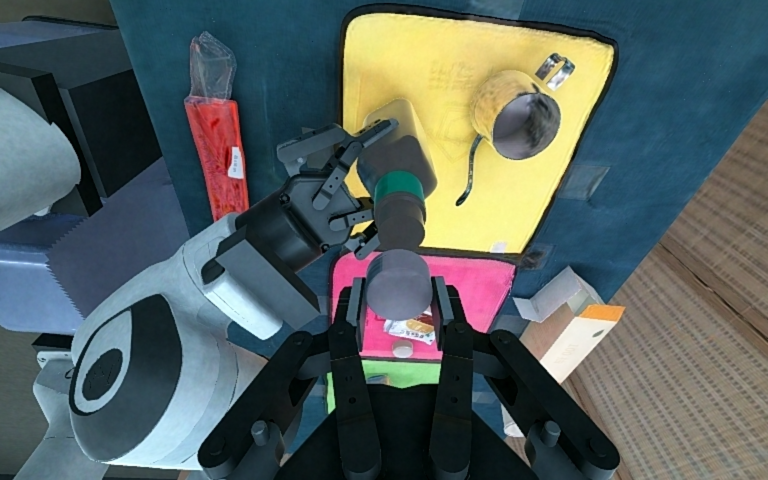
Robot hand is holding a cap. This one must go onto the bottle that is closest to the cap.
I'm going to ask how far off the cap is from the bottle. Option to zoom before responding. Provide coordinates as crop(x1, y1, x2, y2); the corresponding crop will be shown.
crop(320, 170, 450, 300)
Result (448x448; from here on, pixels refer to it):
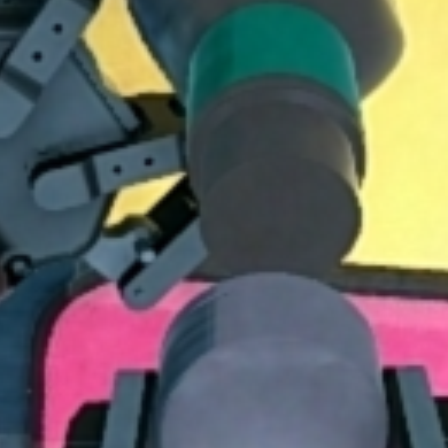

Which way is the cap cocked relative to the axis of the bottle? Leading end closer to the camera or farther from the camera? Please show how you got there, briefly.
If it were straight, the cap would be seen about 44° from end-on
It's seen about 37° from end-on
Its tail end leans 44 - 37 = 7° closer to the camera, so its leading end points farther from the camera
=> Farther

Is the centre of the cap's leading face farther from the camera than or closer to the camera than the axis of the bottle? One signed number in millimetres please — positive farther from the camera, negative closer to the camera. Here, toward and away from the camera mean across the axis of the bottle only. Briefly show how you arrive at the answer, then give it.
Leading end at (268, 364), bottle at (280, 224)
Gap along the axis ≈ 27.8 mm
Pushed straight on, it lands at (263, 265)
Its miss has a component of 40.4 px farther from the camera
Scale that way ≈ 4.01 px/mm
Offset = 40.4 / 4.01 = 10.1 mm
=> 10.1

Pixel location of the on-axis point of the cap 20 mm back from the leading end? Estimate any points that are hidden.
(271, 438)

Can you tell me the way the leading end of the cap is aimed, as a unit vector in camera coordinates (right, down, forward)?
[0.01, -0.51, 0.86]
